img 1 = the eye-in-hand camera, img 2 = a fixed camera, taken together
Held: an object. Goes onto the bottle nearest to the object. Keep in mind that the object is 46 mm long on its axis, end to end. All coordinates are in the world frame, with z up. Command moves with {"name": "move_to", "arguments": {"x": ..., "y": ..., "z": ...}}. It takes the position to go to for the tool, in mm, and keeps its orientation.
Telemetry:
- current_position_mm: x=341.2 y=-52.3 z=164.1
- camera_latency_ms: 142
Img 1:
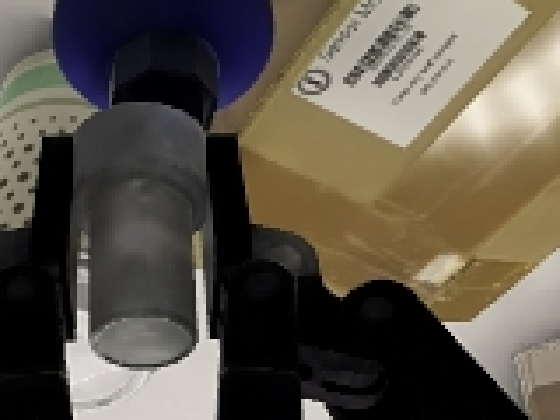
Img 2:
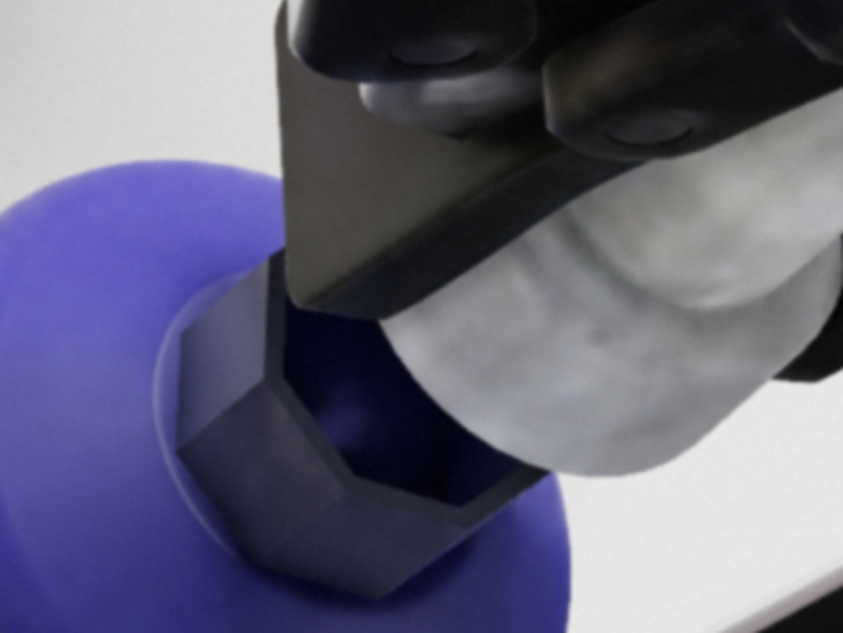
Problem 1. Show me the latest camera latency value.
142 ms
